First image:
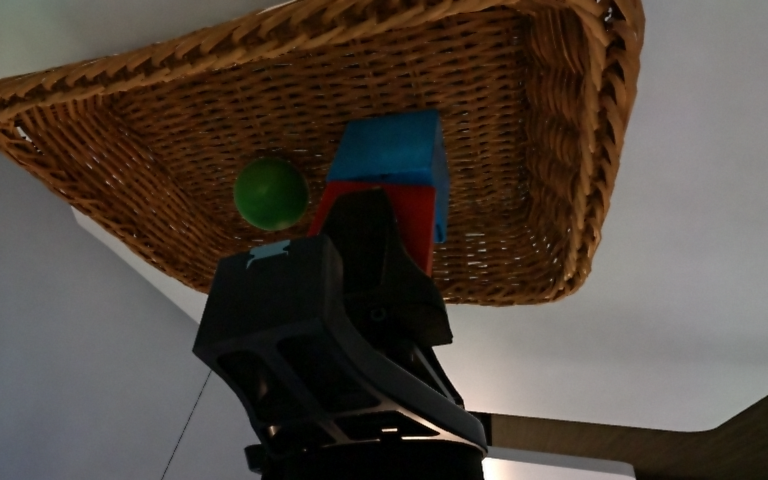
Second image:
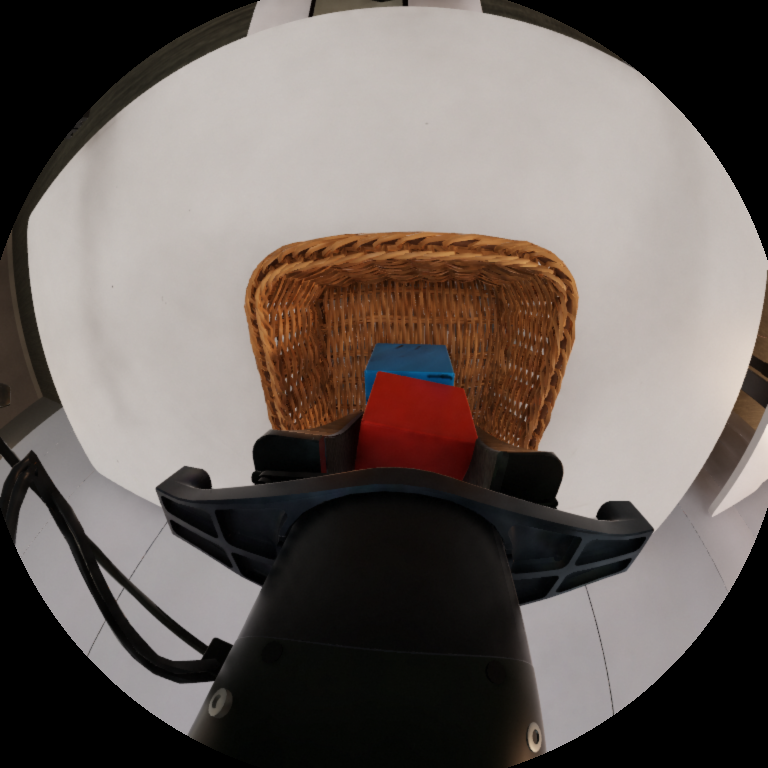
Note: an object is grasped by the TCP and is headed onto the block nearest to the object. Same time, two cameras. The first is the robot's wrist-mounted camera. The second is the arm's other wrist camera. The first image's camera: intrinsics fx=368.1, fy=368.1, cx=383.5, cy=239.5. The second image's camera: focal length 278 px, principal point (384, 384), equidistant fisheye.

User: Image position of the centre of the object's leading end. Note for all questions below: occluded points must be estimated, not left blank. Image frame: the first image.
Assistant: (384, 219)
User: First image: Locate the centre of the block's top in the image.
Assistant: (388, 213)
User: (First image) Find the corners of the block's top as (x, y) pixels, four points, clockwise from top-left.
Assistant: (324, 180), (430, 168), (446, 243), (357, 247)
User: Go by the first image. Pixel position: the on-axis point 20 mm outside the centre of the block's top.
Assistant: (382, 244)
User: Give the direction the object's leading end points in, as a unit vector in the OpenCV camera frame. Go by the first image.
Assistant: [0.16, -0.76, 0.63]
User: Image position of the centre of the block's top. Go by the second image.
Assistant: (408, 411)
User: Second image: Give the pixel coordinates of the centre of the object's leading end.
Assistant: (412, 416)
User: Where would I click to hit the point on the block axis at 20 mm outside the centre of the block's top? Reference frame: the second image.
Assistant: (407, 431)
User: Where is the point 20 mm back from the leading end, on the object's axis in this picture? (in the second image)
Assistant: (411, 436)
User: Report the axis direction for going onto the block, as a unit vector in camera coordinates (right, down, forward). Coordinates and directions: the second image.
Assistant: [0.11, -0.45, 0.89]
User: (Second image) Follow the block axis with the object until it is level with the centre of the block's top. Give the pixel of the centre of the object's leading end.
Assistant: (412, 414)
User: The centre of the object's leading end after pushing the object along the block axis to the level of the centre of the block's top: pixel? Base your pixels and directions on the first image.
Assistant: (385, 217)
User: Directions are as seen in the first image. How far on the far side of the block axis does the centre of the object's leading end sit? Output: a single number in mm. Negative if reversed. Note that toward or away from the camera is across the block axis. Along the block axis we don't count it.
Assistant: 3.1
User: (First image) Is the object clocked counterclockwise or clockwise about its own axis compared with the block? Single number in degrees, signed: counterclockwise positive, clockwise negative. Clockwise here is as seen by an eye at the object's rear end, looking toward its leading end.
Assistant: -11
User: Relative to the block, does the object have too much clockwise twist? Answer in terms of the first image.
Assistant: Yes.
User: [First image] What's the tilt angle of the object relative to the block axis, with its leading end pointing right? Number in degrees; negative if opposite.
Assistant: 0
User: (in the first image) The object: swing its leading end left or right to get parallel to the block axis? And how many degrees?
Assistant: 0 degrees
